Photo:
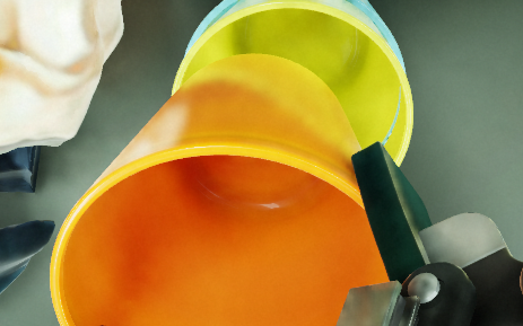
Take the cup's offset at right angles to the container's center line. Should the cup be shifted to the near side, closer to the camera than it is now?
Yes
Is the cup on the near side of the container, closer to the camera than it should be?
No
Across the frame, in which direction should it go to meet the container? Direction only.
right
